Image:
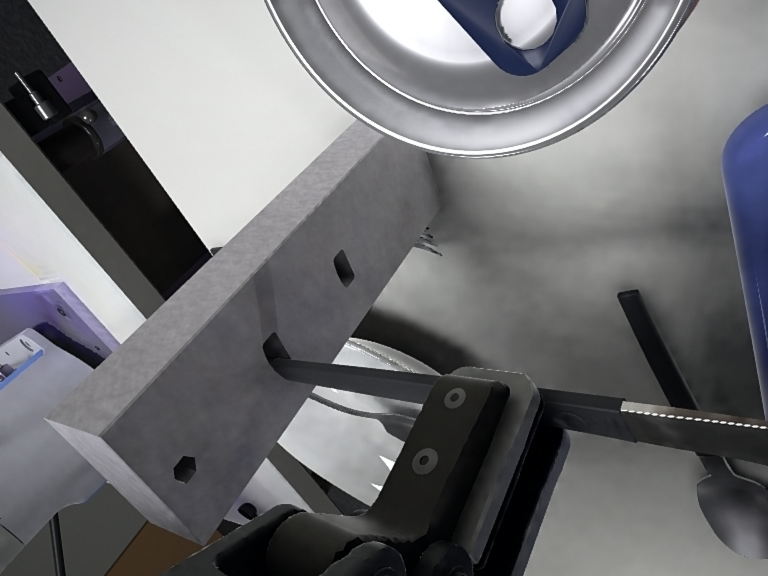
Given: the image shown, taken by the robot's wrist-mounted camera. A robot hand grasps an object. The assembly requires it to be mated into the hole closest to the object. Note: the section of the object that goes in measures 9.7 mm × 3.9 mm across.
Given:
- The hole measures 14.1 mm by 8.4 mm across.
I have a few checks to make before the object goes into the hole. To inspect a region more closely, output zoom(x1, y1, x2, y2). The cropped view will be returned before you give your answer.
zoom(200, 280, 370, 450)
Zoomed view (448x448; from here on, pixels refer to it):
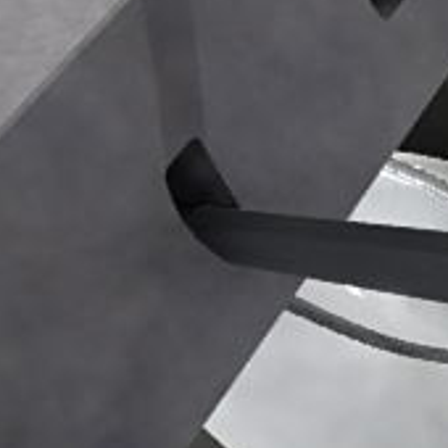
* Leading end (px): (208, 235)
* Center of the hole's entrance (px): (201, 196)
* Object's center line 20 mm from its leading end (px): (315, 251)
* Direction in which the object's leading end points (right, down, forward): [-0.74, 0.00, 0.68]
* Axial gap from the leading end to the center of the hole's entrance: 2.3 mm
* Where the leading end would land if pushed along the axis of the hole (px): (195, 232)
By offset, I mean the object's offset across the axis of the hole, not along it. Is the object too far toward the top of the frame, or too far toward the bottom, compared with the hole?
Too far toward the bottom
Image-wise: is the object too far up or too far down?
Too far down
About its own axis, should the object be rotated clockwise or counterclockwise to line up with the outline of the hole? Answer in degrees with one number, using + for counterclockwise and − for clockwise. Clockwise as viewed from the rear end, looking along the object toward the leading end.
-9
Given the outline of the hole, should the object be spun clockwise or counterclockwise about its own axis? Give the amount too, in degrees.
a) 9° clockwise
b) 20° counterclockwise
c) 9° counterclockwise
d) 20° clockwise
a
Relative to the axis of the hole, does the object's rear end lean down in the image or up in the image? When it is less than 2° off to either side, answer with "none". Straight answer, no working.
none
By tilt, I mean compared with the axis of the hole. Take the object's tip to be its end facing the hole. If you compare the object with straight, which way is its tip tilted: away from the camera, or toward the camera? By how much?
Away from the camera, 10 degrees
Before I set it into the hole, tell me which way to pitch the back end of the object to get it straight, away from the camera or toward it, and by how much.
Away from the camera by 10°
